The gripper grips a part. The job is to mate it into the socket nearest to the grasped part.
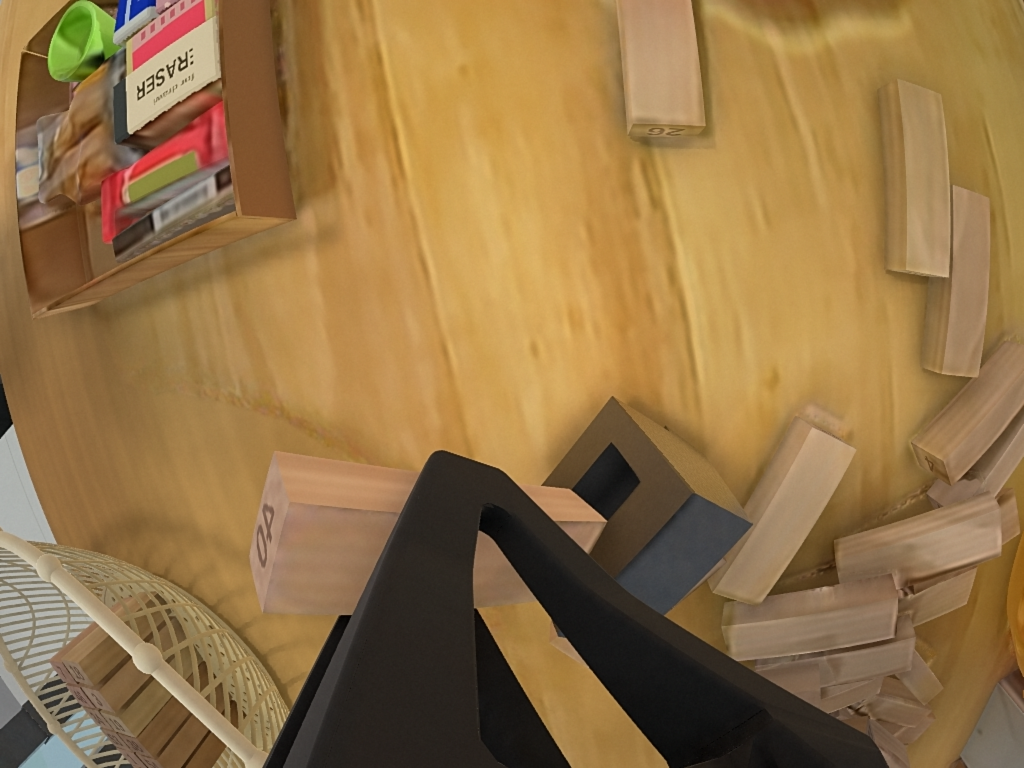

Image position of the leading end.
(567, 543)
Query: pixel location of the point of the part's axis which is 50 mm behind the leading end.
(360, 540)
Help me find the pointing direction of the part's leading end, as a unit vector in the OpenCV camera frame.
[0.74, 0.21, 0.64]
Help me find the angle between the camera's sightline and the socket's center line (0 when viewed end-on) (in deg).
50°
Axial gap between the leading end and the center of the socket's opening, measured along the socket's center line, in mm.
9.8 mm
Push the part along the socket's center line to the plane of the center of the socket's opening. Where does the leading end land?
(597, 553)
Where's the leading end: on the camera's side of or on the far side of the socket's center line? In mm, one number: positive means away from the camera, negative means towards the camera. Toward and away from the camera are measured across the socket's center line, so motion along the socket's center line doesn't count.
-9.3
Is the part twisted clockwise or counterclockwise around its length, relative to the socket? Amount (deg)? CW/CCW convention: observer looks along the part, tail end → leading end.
counterclockwise, 10°
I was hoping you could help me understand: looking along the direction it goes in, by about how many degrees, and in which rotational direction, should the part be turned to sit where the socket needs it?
10° clockwise
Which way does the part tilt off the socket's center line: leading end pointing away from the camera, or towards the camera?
away
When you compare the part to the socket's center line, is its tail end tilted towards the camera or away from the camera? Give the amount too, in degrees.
towards, 13°
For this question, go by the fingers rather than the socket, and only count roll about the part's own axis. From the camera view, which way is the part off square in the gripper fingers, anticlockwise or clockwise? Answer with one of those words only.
anticlockwise
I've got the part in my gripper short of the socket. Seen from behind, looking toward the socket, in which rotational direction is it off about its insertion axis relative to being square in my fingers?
Counter-clockwise
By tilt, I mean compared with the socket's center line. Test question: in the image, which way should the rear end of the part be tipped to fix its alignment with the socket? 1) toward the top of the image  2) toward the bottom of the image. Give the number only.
1
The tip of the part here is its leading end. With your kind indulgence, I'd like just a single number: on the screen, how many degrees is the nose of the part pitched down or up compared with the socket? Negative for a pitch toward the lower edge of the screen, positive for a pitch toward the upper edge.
+13°
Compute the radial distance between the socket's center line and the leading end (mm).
15.4 mm
